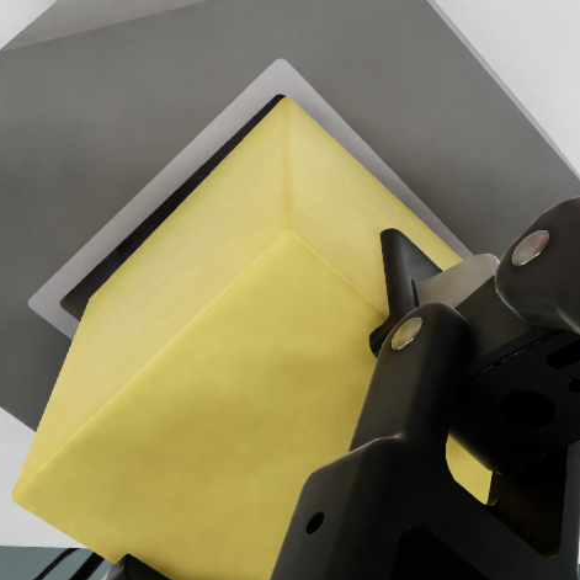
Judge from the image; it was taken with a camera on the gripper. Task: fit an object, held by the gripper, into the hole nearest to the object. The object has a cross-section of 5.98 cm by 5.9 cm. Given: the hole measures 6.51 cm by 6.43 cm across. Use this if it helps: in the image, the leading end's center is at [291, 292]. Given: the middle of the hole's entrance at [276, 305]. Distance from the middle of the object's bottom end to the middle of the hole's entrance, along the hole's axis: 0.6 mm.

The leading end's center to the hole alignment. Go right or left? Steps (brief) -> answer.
Leading end at [291, 292], hole at [276, 305]
Gap along the axis ≈ 0.6 mm
Pushed straight in, it lands at [291, 290]
Its miss has a component of 13.8 px right
Scale that way ≈ 4.78 px/mm
Offset = 13.8 / 4.78 = 2.9 mm
So: left
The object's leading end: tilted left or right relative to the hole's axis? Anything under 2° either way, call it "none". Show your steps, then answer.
Leading end at [291, 292]
50 mm back along its center line: [293, 441]
If it were straight, that would be at [291, 444]
The difference has a component of 2.2 px right
At about 6.31 px/mm, that's 2.2 / 6.31 = 0.3 mm
Its back end leans asin(0.3 / 50) = 0° that way
So: none
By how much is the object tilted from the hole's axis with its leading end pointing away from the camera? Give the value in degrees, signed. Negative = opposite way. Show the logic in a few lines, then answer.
Leading end at [291, 292]
50 mm back along its center line: [293, 441]
If it were straight, that would be at [291, 444]
The difference has a component of 2.7 px toward the camera
At about 5.01 px/mm, that's 2.7 / 5.01 = 0.5 mm
Its back end leans asin(0.5 / 50) = 1° that way, so its leading end points away from the camera
So: 1
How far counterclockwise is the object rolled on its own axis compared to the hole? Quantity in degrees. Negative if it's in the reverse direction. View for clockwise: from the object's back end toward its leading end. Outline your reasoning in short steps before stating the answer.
Across its leading end, its midline runs from [181, 201] to [388, 373]
Matched to the hole, that would run from [185, 197] to [384, 376]
So it's rolled about 2° counterclockwise
So: 2
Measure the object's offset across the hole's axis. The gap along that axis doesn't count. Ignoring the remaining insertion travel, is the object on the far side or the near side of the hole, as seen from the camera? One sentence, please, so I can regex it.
It is on the near side.
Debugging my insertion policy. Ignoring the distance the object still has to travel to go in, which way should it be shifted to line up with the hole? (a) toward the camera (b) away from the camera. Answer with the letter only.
b
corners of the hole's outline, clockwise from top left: [56, 303], [280, 90], [492, 306], [274, 474]
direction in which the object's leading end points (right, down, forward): [-0.04, -0.48, 0.88]
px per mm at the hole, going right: 4.8
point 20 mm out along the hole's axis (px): [275, 357]
